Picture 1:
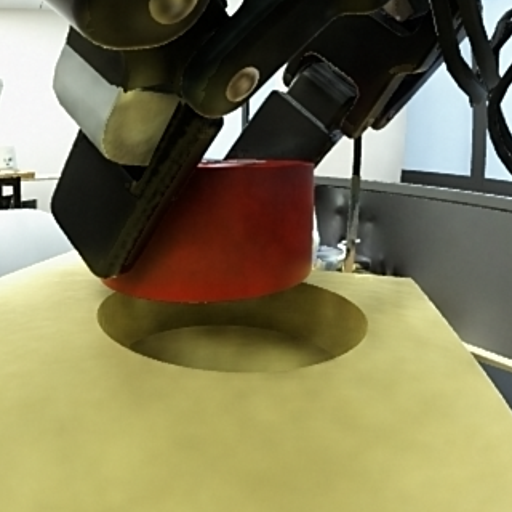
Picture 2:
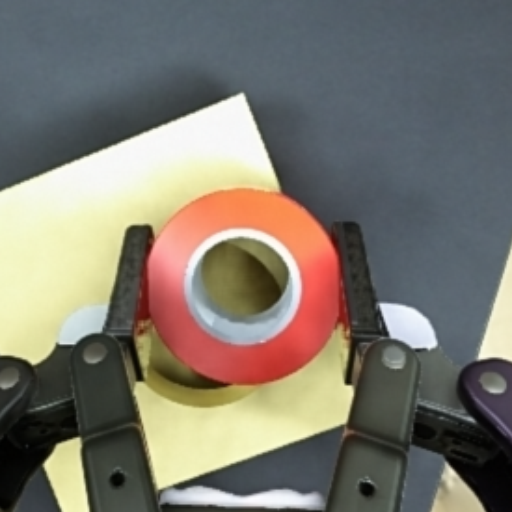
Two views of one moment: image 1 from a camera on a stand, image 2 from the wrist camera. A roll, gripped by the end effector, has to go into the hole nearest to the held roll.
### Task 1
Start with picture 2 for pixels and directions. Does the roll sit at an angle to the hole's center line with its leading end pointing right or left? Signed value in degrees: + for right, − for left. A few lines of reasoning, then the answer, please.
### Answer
Leading end at (244, 271)
20 mm back along its center line: (242, 283)
If it were straight, that would be at (247, 285)
The difference has a component of 4.7 px left
At about 3.76 px/mm, that's 4.7 / 3.76 = 1.3 mm
Its tail end leans asin(1.3 / 20) = 4° that way, so its leading end points right
=> 4

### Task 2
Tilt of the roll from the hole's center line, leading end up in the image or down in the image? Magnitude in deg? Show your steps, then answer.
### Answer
Leading end at (244, 271)
20 mm back along its center line: (242, 283)
If it were straight, that would be at (247, 285)
The difference has a component of 1.7 px up in the image
At about 3.72 px/mm, that's 1.7 / 3.72 = 0.5 mm
Its tail end leans asin(0.5 / 20) = 1° that way, so its leading end points down in the image
=> Down, 1 deg

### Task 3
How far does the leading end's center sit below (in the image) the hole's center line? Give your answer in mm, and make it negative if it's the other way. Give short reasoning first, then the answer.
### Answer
Leading end at (244, 271), hole at (202, 323)
Gap along the axis ≈ 3.4 mm
Pushed straight in, it lands at (244, 269)
Its miss has a component of 54.6 px up in the image
Scale that way ≈ 3.24 px/mm
Offset = 54.6 / 3.24 = 16.9 mm
=> -16.9
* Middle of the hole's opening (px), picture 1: (233, 307)
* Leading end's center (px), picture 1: (205, 264)
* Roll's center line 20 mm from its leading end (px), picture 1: (202, 181)
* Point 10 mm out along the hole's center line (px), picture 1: (235, 257)
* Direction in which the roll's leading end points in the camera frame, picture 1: [0.03, 0.96, 0.27]
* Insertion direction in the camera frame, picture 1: [-0.03, 0.97, 0.23]
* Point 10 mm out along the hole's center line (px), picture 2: (200, 332)
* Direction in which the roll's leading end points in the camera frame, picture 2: [0.13, -0.01, 0.99]
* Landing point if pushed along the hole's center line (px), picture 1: (204, 278)

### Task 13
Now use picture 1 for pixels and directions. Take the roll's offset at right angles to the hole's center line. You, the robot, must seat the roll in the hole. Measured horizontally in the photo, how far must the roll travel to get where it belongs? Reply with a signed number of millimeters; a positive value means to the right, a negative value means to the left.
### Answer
+6.4 mm

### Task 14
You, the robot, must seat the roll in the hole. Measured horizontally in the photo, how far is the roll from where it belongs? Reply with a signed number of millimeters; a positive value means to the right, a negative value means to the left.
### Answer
-6.4 mm
